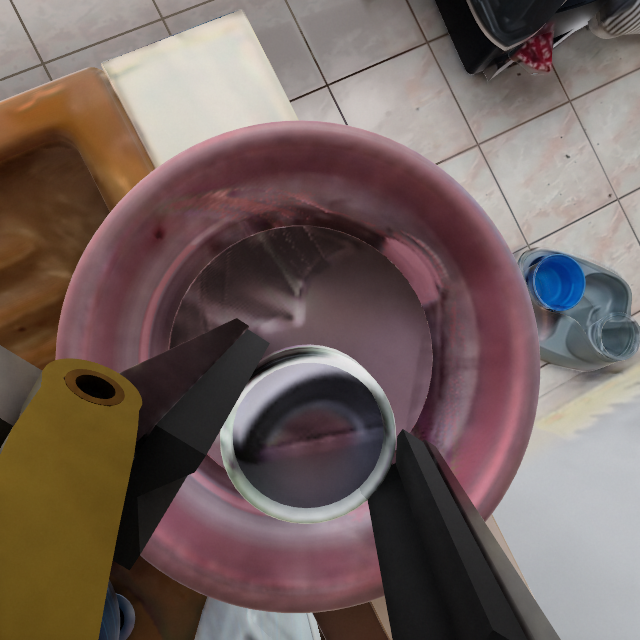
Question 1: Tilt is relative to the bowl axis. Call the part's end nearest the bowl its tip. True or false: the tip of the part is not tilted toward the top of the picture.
False

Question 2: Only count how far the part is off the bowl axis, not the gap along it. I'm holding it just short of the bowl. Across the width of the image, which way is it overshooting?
To the left.

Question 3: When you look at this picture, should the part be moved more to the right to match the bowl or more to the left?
right

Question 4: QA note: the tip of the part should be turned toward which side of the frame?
Left

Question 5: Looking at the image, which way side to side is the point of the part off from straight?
Right

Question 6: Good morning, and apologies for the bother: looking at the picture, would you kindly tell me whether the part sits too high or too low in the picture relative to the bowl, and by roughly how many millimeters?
Too low, by 20 mm
